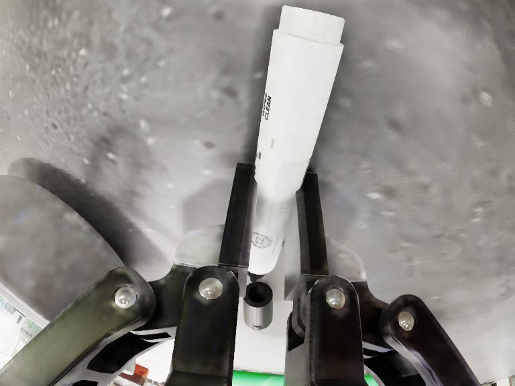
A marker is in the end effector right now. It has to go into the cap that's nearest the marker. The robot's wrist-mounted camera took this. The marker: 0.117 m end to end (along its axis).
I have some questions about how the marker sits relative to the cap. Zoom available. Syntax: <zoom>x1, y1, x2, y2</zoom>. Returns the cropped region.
<zoom>200, 240, 300, 340</zoom>
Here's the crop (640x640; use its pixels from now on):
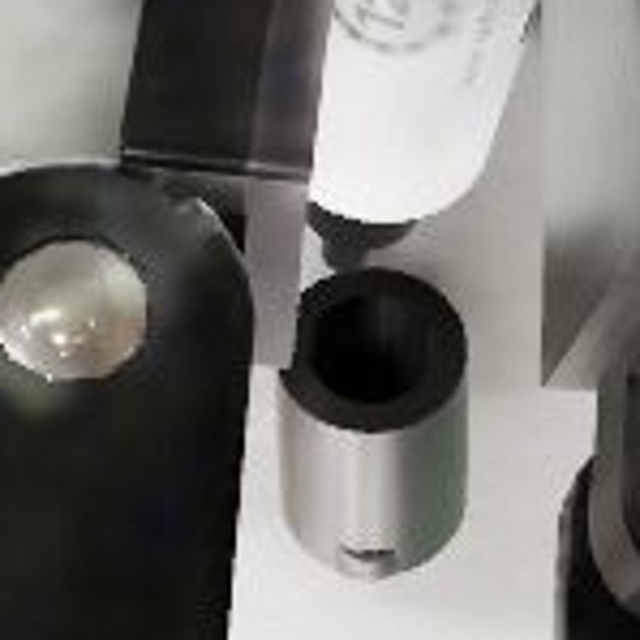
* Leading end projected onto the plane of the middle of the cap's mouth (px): [345, 325]
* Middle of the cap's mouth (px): [370, 348]
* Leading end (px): [342, 262]

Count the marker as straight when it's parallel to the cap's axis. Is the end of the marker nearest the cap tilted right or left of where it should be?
left

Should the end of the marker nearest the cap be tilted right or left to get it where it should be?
right
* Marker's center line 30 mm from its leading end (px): [395, 48]

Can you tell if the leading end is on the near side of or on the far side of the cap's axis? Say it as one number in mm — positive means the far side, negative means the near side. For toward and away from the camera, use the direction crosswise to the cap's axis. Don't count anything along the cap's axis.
+2.3

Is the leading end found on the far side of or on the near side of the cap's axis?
Far side

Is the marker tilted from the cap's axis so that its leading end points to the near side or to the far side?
Far side

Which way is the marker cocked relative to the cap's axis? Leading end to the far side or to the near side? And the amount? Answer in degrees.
Far side, 3.5 degrees
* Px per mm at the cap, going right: 12.0
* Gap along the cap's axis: 10.3 mm
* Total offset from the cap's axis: 3.1 mm
